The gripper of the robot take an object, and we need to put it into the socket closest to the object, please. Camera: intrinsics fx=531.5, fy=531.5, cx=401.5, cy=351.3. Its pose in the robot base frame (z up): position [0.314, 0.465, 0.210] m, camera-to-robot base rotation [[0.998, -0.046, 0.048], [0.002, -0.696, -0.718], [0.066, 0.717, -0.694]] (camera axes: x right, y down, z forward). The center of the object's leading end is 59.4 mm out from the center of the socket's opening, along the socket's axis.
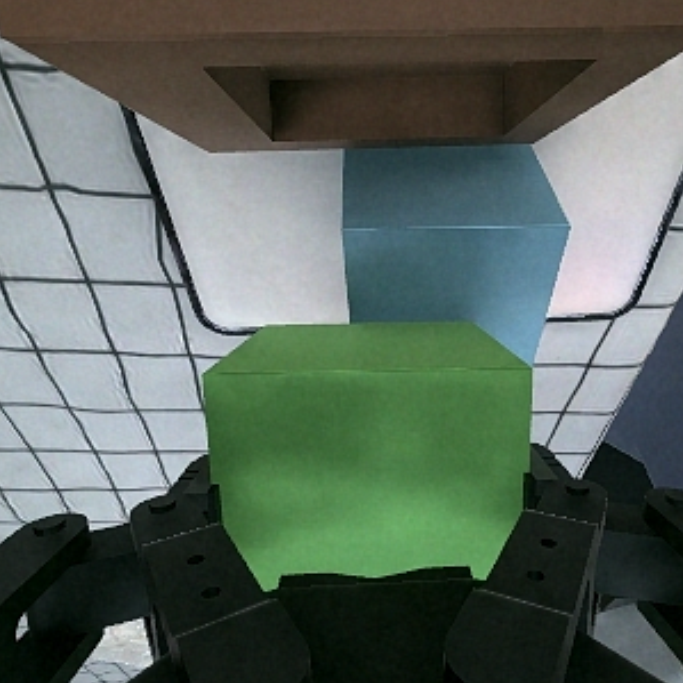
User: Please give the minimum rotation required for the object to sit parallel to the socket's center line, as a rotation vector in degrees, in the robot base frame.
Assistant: [0, 1, 1]

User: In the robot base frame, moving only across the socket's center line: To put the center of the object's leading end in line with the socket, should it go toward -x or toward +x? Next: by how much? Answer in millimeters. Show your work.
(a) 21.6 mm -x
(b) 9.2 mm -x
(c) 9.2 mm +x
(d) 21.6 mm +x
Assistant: Move to the right ≈ 9.2 mm, along [1.00, 0.01, 0.02]
Move away from the viewer ≈ 1.1 mm, along [0.02, -0.56, -0.83]
x: 9.2 × 1.0 + 1.1 × 0.02 = 9.2 mm
Final answer: c

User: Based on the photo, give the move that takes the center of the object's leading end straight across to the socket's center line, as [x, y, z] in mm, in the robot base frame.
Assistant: [9.2, -0.5, -0.8]
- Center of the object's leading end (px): x=370, y=339
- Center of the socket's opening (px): x=394, y=111
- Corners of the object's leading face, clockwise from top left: x=199, y=373, x=264, y=323, x=472, y=318, x=534, y=363
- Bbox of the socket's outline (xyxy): [200, 59, 598, 142]
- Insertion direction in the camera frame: [-0.04, -0.98, -0.20]
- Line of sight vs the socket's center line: 77°
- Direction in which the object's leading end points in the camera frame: [-0.02, -0.98, -0.20]
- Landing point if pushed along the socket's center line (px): x=359, y=111
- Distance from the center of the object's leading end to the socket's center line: 9.3 mm
